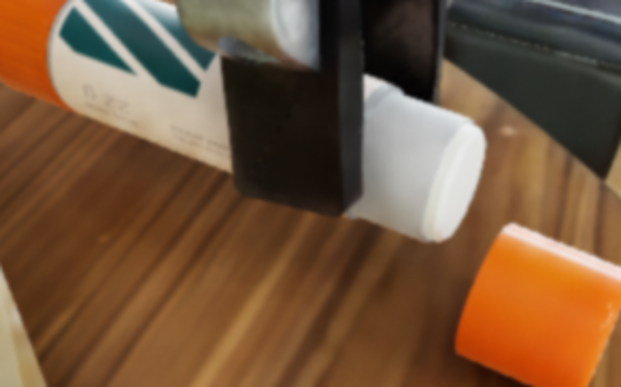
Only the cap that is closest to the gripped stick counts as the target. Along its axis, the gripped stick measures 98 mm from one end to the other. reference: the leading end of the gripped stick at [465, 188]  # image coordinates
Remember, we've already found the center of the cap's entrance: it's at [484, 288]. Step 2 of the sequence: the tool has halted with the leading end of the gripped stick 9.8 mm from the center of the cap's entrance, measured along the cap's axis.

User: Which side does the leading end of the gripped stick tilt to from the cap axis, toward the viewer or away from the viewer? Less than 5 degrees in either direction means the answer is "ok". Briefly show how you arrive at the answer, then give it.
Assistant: Leading end at [465, 188]
50 mm back along its center line: [233, 101]
If it were straight, that would be at [239, 98]
The difference has a component of 4.6 px toward the viewer
At about 2.97 px/mm, that's 4.6 / 2.97 = 1.5 mm
Its tail end leans asin(1.5 / 50) = 2° that way, so its leading end points away from the viewer
Final answer: ok
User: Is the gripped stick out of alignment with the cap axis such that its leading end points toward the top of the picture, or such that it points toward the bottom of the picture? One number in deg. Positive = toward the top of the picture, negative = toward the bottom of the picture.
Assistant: 1
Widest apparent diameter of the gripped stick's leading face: 121 px
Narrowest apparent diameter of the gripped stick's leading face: 26 px
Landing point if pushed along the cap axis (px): [512, 207]
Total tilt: 2 degrees
